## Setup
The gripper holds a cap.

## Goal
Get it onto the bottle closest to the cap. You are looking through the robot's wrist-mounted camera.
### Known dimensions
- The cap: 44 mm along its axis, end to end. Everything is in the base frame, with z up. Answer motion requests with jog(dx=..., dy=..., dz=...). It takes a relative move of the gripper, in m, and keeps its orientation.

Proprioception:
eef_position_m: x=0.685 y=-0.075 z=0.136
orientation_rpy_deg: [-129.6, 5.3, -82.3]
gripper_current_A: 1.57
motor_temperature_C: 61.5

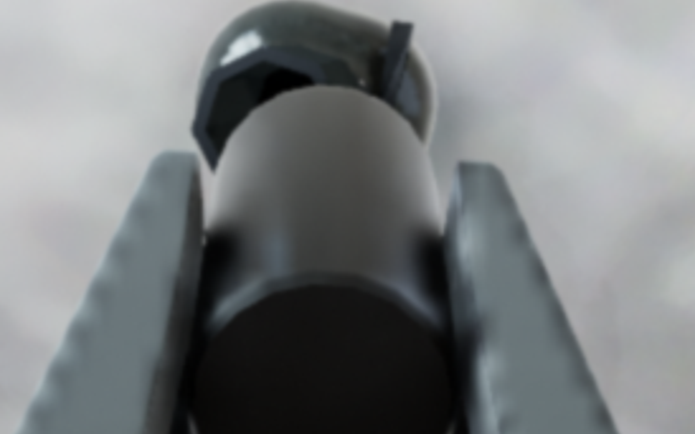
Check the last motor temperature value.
61.5 C
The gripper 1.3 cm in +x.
jog(dx=0.013, dy=0.000, dz=0.000)
